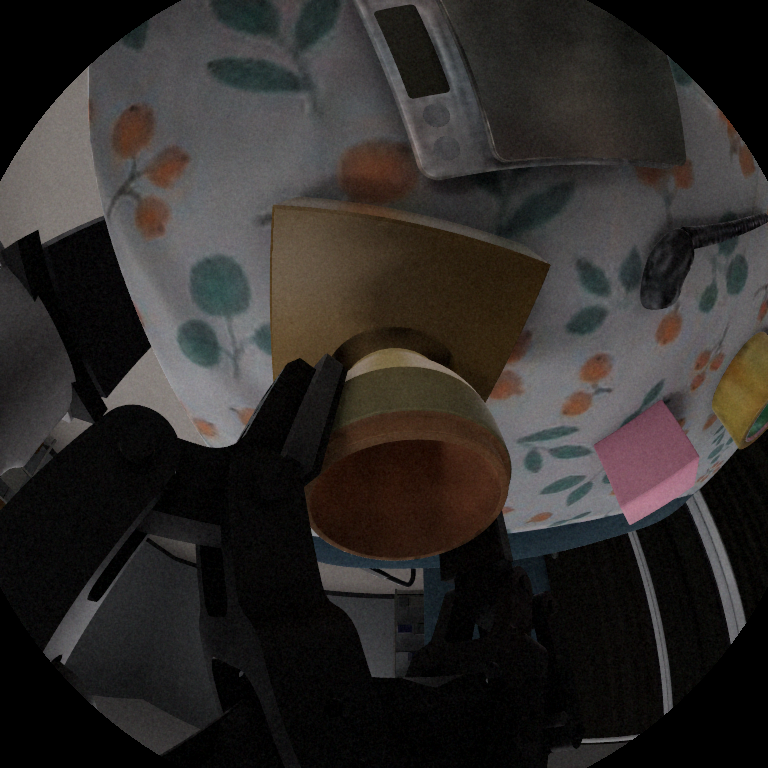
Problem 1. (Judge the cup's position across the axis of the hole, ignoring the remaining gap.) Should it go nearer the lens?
No

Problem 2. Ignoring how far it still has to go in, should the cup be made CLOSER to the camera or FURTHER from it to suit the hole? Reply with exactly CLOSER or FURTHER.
FURTHER

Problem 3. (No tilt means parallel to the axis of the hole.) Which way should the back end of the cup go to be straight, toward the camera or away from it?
Away from the camera, by 11°.

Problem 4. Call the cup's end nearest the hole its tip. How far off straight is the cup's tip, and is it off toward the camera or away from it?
11°, away from the camera

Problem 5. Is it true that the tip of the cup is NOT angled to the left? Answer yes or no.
no

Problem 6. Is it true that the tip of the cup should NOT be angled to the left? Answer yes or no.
yes

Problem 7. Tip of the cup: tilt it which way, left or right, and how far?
4° to the right
